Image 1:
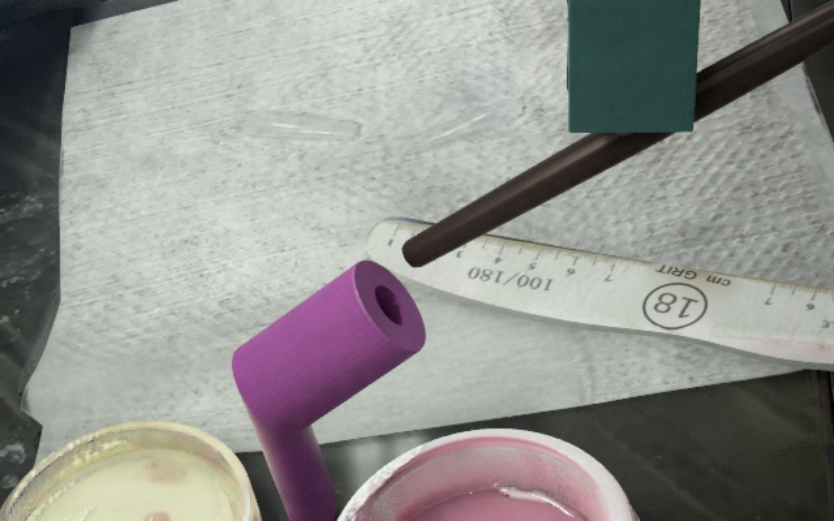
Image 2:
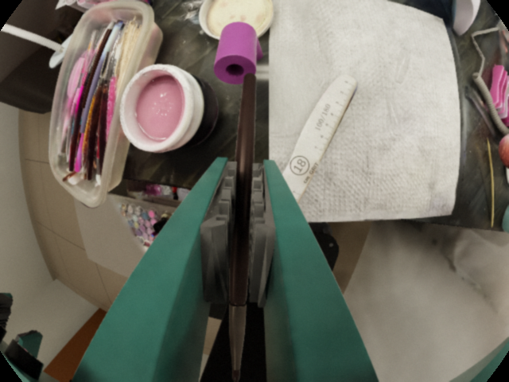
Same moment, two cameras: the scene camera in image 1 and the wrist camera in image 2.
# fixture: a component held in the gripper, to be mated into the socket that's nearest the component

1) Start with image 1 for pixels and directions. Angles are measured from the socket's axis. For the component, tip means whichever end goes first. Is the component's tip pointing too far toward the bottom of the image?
No
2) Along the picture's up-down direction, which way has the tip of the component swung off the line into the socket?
Upward
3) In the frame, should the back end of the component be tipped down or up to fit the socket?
up
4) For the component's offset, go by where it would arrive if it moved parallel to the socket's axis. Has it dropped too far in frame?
No
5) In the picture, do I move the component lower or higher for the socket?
Move it lower in the picture.
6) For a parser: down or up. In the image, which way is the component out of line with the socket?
up
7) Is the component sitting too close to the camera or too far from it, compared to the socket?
Too far
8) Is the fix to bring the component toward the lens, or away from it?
Toward the lens, 6 mm.
